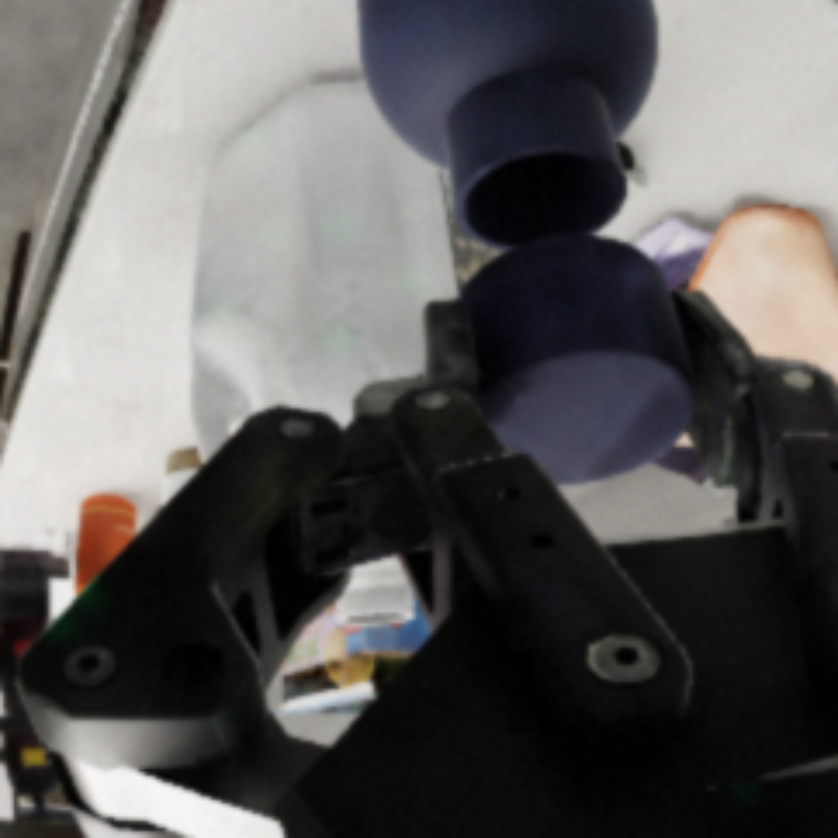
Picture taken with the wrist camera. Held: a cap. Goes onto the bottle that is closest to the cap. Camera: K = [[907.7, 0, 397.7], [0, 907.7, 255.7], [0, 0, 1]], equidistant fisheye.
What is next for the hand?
Swing the cap's tail end 12° farther from the camera, pivoting on its leading end. Move the cap 1.6 mm closer to the camera. Then guide it straight on.
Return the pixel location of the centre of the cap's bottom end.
(561, 310)
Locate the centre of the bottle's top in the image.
(541, 203)
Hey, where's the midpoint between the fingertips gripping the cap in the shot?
(564, 337)
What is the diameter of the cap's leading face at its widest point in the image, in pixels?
218 px
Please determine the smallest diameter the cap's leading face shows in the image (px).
142 px
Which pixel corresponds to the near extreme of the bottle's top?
(530, 147)
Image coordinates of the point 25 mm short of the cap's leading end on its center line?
(580, 416)
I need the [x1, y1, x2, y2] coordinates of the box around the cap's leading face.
[453, 231, 668, 377]
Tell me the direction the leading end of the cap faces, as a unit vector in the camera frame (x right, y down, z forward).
[-0.02, -0.71, 0.71]
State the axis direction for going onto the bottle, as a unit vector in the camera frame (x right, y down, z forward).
[-0.06, -0.83, 0.55]
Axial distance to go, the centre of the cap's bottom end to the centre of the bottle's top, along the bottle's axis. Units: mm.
24.9 mm
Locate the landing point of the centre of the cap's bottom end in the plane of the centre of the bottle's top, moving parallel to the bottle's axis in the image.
(542, 207)
